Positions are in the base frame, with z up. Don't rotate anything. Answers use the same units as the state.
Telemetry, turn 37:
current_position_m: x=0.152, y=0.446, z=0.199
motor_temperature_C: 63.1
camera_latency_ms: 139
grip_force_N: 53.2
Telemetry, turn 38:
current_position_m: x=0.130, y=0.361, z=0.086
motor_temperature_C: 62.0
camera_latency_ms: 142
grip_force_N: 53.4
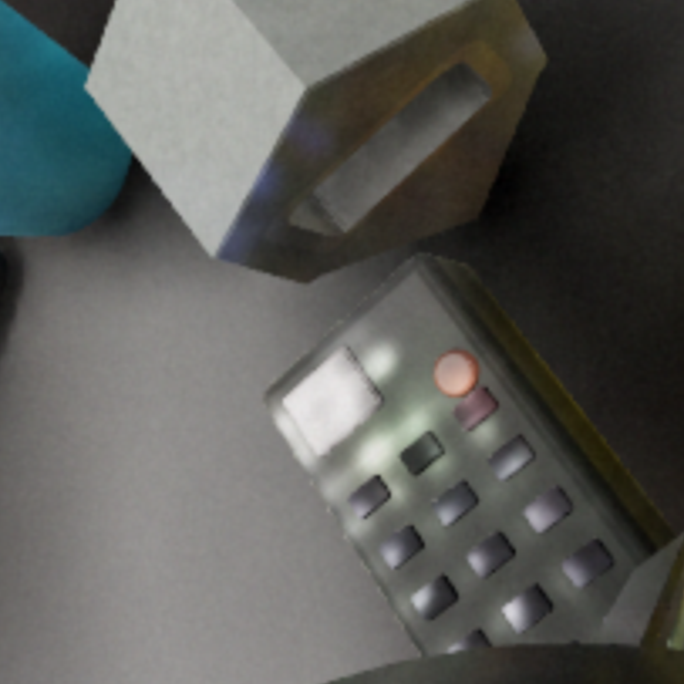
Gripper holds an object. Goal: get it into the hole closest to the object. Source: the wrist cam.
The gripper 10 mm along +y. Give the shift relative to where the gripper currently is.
x=0.000, y=0.010, z=0.000
